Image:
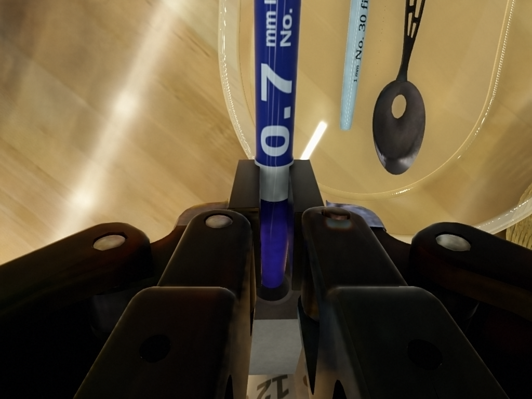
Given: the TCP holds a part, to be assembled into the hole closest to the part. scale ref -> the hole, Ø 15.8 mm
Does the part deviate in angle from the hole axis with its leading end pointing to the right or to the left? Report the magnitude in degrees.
right, 4°

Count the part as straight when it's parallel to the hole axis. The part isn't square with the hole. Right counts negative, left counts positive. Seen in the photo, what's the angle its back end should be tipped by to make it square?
-4°
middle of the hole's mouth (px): (270, 284)
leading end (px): (271, 278)
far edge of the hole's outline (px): (272, 270)
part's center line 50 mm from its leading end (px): (273, 175)
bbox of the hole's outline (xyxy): [251, 270, 289, 301]
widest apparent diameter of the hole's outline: 38 px
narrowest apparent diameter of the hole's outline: 30 px
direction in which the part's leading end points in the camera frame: [0.00, 0.81, 0.58]
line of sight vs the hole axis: 39°
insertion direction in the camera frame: [-0.07, 0.81, 0.58]

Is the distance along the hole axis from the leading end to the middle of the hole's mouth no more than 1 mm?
no
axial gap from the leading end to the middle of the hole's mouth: 3 mm
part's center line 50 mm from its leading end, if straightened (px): (284, 175)
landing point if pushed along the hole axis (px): (271, 283)
